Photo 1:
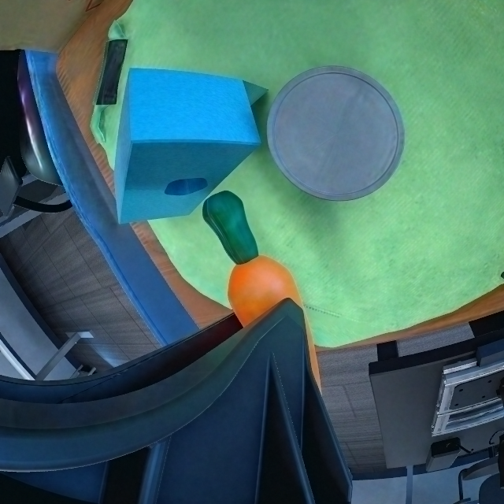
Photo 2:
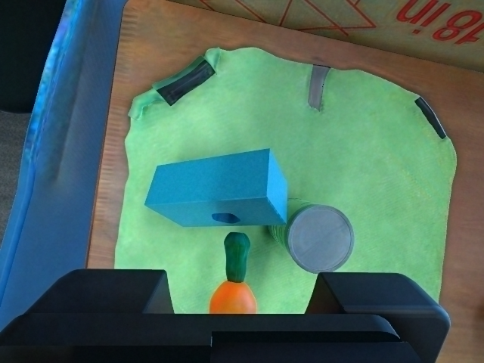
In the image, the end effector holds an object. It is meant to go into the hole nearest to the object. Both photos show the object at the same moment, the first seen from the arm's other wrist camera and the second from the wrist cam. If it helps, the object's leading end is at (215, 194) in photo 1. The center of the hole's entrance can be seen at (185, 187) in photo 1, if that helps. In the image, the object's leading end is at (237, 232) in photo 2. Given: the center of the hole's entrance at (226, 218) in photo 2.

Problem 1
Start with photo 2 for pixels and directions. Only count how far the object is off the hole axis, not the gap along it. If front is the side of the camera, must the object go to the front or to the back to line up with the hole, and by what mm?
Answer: To the front, 7.6 mm.

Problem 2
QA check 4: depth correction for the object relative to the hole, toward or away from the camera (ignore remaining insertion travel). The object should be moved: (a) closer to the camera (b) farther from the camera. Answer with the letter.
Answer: a

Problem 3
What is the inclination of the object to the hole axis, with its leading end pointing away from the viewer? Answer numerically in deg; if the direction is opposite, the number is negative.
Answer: -15.3

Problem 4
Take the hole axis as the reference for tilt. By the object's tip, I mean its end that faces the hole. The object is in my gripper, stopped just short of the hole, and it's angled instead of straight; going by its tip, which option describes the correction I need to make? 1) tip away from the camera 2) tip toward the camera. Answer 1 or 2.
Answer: 1

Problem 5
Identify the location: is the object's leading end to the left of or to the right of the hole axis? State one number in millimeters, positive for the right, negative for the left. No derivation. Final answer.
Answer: 8.5

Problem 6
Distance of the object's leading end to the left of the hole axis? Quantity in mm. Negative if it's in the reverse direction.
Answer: -8.5

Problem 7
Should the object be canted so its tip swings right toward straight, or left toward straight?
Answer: Right
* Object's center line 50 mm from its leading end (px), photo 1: (266, 301)
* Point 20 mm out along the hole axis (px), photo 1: (194, 233)
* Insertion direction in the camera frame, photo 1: [-0.23, -0.97, 0.07]
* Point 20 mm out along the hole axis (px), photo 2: (221, 249)
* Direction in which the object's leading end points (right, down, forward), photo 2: [0.05, -0.97, 0.22]
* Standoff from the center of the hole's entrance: 5.7 mm
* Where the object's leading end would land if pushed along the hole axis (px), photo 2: (238, 223)
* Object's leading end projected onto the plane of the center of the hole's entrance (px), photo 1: (212, 181)

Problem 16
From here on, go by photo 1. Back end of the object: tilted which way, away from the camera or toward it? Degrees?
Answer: Away from the camera, 9.0°

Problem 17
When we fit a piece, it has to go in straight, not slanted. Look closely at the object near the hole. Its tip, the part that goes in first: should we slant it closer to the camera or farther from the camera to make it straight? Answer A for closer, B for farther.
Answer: B

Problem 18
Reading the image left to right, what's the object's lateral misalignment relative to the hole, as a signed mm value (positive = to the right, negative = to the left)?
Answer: +11.4 mm
